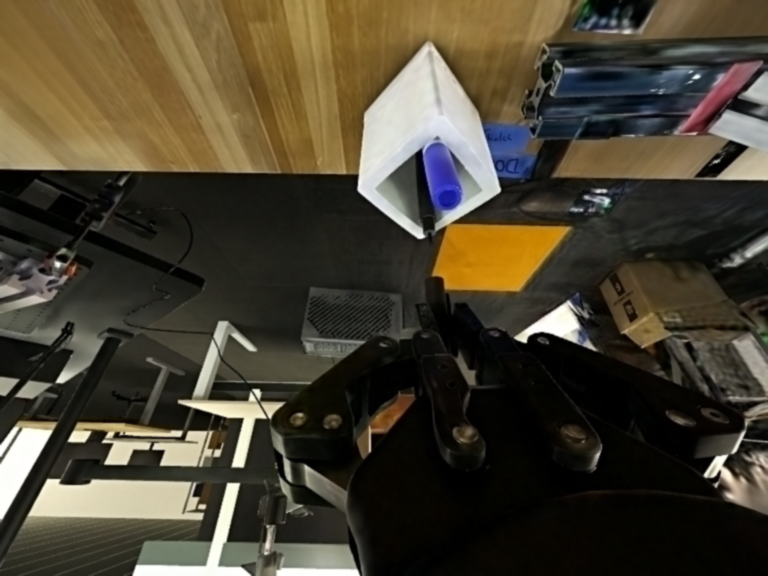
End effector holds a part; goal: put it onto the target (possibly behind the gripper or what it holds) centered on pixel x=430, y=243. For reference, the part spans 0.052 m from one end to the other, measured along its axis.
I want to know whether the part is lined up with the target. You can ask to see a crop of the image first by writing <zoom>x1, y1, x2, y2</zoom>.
<zoom>370, 230, 490, 350</zoom>
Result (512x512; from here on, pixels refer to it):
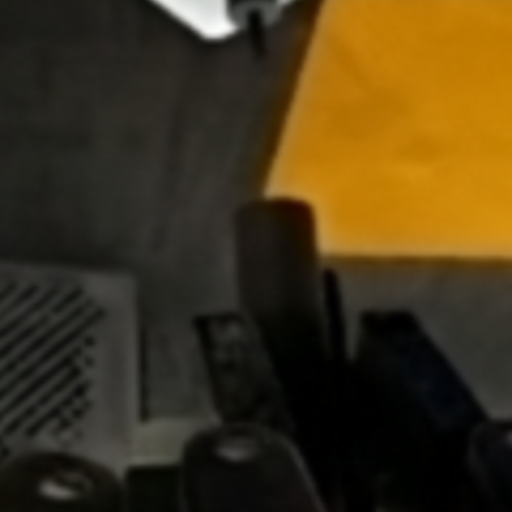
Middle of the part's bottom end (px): (272, 213)
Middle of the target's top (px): (259, 59)
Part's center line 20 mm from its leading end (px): (284, 340)
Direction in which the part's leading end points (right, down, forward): [-0.02, -0.92, 0.39]
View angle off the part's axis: 66°
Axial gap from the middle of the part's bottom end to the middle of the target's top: 30.1 mm
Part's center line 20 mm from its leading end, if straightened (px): (283, 331)
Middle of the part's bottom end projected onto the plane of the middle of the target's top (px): (258, 60)

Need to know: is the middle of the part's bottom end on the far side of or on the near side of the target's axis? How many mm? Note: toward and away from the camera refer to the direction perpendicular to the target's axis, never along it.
0.2 mm to the far side

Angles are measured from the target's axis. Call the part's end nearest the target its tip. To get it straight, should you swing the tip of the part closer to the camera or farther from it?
farther

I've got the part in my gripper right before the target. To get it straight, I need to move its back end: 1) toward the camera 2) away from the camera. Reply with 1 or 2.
1
